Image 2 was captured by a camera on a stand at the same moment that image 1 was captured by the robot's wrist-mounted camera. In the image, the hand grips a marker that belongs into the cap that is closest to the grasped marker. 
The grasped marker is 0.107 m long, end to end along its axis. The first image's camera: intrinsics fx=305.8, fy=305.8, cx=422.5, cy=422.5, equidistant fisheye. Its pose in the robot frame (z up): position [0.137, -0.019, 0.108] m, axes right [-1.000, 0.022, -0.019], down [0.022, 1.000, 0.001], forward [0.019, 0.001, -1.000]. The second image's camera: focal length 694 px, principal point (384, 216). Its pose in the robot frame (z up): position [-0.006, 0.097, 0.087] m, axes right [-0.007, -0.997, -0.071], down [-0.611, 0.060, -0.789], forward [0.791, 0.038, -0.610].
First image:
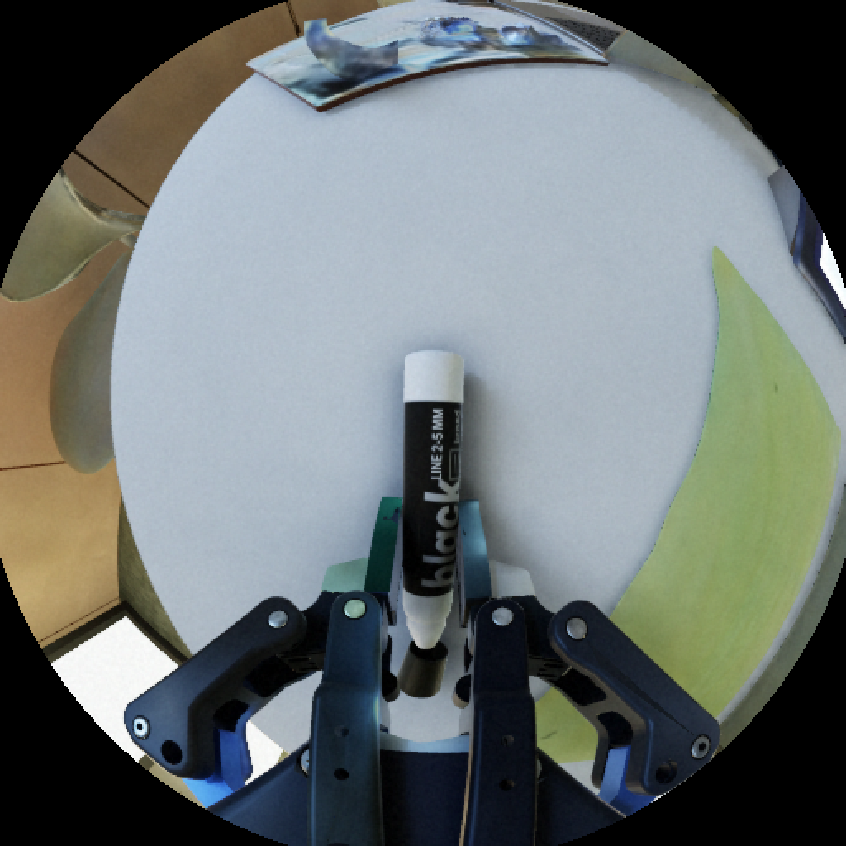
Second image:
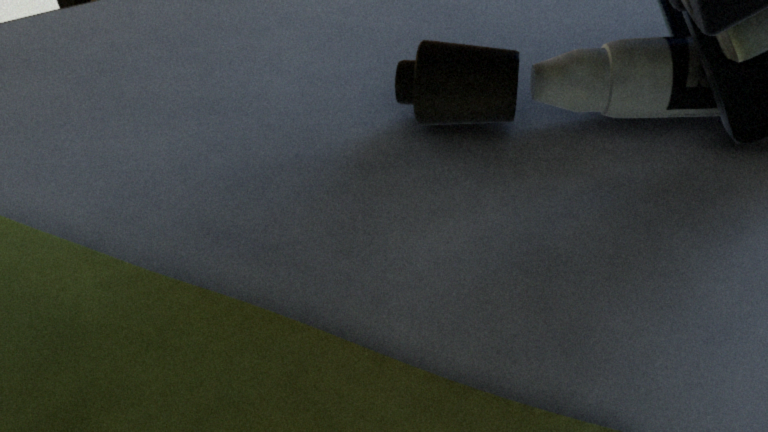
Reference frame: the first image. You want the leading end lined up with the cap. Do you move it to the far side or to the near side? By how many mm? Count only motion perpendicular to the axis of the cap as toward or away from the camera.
0.6 mm to the far side
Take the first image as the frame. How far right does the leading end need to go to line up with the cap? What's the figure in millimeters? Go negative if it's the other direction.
1.8
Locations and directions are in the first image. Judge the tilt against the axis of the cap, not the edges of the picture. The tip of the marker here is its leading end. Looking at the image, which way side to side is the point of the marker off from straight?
Right
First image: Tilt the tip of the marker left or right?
Left
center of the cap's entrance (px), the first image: (428, 649)
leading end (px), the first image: (425, 642)
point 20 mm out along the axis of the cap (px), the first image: (439, 611)
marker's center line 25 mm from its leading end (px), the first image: (427, 592)
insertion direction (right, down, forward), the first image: [-0.19, 0.98, 0.00]
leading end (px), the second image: (532, 82)
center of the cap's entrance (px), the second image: (516, 86)
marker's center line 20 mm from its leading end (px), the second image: (621, 79)
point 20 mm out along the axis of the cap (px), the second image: (606, 90)
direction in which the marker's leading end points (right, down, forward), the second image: [-1.00, 0.03, 0.07]
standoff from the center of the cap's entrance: 3.6 mm
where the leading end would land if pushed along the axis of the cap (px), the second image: (517, 81)
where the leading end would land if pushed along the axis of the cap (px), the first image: (424, 648)
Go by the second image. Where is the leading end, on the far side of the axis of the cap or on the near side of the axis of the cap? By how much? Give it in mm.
1.6 mm to the far side
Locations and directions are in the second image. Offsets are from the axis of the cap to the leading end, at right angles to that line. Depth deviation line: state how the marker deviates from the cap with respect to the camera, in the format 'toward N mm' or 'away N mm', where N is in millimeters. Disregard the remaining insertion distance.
away 1.6 mm
